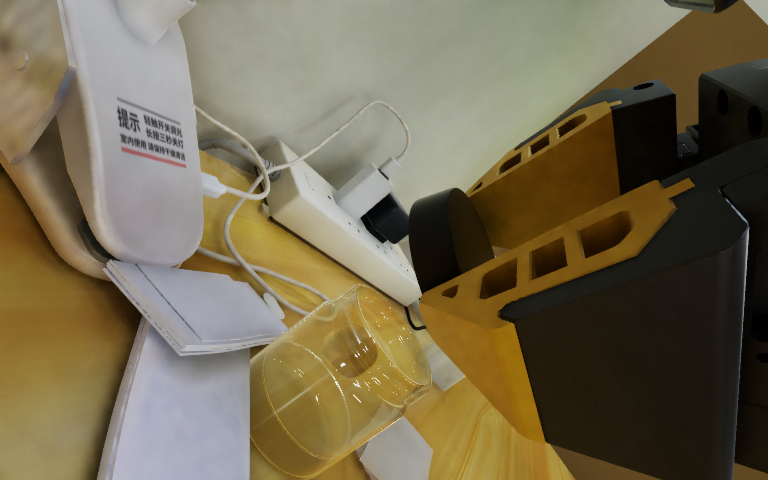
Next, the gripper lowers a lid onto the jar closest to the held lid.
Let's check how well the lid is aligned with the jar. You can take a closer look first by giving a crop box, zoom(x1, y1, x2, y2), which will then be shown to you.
zoom(250, 90, 590, 430)
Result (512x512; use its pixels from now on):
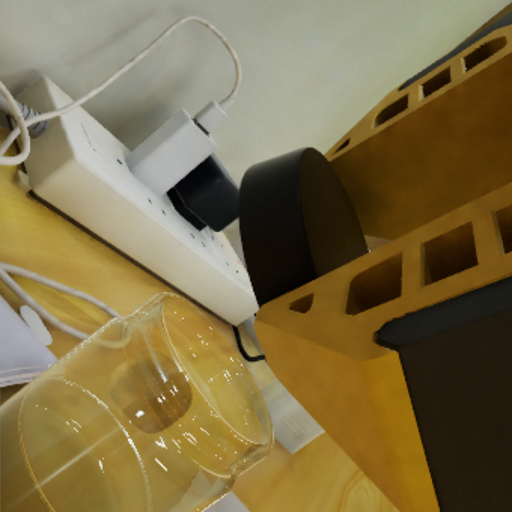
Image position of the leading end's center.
(286, 270)
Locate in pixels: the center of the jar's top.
(217, 366)
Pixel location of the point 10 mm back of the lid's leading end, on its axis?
(328, 259)
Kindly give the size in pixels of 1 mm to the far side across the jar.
1.2
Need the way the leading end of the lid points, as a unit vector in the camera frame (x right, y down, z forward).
[-0.85, 0.27, 0.45]
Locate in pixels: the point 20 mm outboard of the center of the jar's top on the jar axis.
(284, 317)
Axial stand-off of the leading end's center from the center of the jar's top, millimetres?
27.7 mm
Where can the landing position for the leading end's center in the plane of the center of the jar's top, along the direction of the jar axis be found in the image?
(192, 340)
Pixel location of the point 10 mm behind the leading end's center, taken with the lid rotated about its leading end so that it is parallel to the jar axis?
(322, 243)
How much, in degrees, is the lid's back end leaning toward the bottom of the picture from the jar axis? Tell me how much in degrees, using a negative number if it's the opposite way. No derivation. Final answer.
+21
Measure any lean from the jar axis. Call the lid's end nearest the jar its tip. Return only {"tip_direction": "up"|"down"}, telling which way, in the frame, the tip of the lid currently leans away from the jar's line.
{"tip_direction": "up"}
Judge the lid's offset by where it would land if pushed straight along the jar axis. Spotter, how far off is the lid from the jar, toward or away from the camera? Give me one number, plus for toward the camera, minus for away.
+4.4 mm
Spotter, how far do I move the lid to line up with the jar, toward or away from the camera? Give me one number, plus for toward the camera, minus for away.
-4.4 mm
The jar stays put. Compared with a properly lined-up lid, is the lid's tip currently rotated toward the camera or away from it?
The tip is rotated 15° away from the camera.
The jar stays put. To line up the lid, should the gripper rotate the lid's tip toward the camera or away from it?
Rotate the tip 15° toward the camera.
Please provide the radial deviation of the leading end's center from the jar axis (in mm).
9.5
